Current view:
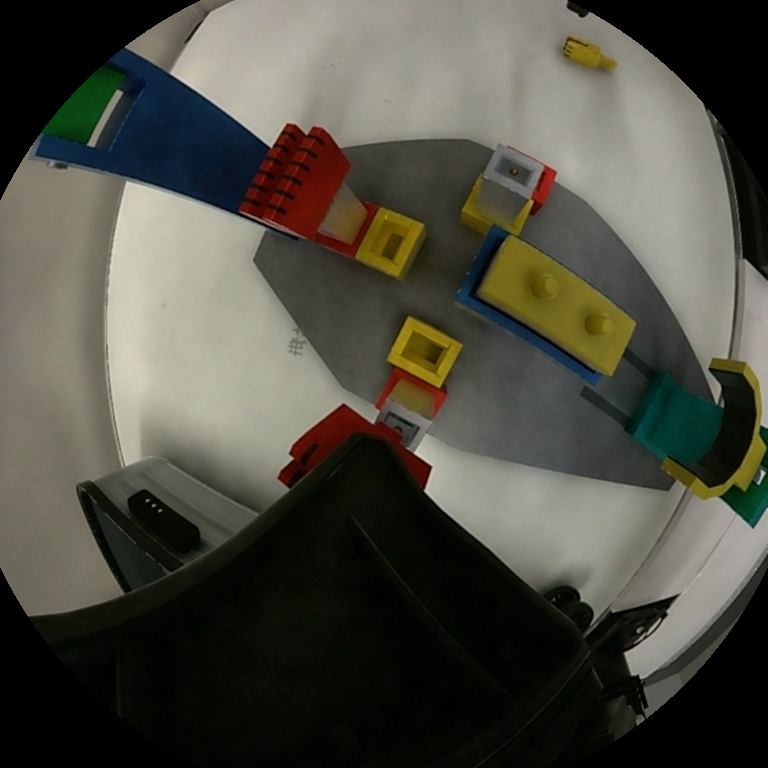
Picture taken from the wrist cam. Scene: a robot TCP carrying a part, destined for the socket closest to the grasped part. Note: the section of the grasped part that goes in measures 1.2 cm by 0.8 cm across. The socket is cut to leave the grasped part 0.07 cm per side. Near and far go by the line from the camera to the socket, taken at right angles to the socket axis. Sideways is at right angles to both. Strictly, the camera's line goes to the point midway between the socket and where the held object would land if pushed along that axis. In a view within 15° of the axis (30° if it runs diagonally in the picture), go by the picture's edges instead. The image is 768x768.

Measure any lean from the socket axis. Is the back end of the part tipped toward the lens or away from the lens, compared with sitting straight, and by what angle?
Away from the lens, 7°

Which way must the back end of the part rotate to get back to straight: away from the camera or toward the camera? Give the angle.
Toward the camera, 7°

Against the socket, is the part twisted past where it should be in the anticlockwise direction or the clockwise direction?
clockwise

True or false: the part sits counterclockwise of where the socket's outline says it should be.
False.

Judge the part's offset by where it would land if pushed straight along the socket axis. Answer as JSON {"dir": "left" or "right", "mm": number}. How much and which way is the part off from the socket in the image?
{"dir": "left", "mm": 3.2}

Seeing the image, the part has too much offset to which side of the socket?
The left

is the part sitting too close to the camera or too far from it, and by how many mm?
too far from the camera, 1.6 mm

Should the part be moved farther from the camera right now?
No

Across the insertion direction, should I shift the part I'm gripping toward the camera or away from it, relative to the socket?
I should shift it toward the camera.
